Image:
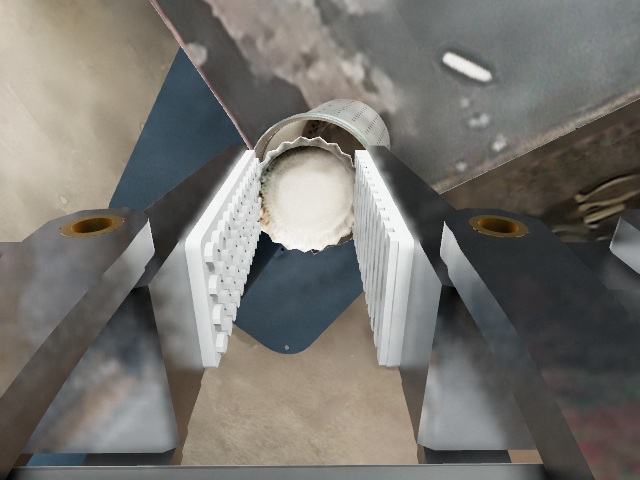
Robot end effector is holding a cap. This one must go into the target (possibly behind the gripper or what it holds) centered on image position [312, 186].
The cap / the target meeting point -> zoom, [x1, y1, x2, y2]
[220, 0, 470, 250]
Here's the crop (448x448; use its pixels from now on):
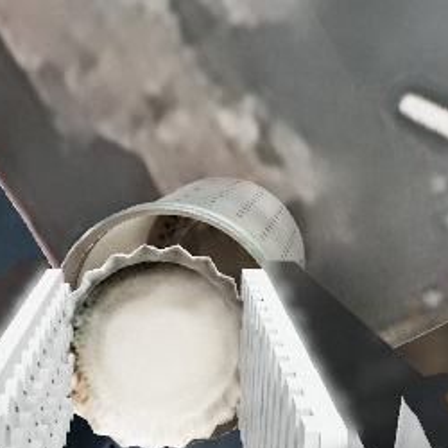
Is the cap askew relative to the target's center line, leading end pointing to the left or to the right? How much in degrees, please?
13.5 deg left
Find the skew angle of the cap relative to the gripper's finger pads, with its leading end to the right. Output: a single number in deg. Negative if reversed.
-0.1
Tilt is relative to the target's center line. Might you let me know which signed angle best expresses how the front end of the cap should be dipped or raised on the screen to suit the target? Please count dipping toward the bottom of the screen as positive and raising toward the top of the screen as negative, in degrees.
-4.4°
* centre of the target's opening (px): (165, 333)
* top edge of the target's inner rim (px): (164, 208)
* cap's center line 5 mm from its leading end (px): (155, 352)
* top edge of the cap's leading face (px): (155, 254)
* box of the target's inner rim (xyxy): [52, 210, 285, 442]
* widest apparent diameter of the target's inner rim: 241 px
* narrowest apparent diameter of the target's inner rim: 222 px
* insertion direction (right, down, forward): [0.22, -0.41, 0.88]
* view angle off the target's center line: 22.0 deg
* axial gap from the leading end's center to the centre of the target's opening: 0.0055 m
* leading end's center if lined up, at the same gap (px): (156, 344)
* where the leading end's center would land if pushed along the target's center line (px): (165, 332)
